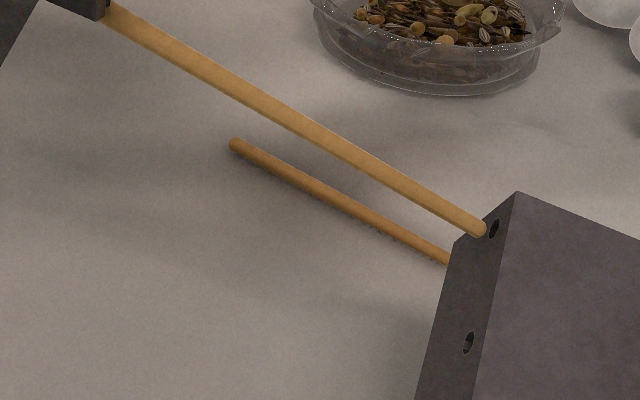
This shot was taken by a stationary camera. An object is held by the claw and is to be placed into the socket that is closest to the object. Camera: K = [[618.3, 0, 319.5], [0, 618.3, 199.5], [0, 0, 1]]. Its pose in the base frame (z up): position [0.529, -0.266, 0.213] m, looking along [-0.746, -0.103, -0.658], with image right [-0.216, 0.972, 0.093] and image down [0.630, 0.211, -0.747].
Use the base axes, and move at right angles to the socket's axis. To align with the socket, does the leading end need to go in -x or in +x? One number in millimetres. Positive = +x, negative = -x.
-3.0
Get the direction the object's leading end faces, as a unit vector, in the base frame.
[0.10, 0.94, -0.32]
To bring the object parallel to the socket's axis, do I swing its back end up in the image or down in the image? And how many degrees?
Down, 8.3°
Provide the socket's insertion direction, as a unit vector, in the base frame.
[0.00, 0.98, -0.22]
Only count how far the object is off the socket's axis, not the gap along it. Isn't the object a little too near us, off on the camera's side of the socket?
Yes
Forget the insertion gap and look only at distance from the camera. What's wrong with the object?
Too close to the camera.
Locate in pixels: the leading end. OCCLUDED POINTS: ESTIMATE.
(483,232)
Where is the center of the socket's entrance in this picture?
(494,228)
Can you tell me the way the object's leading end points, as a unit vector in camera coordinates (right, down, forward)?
[0.86, 0.50, 0.04]
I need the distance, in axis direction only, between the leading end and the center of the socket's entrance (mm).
3.0 mm
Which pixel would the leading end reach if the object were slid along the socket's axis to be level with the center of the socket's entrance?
(494,236)
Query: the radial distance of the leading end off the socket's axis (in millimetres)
3.0 mm
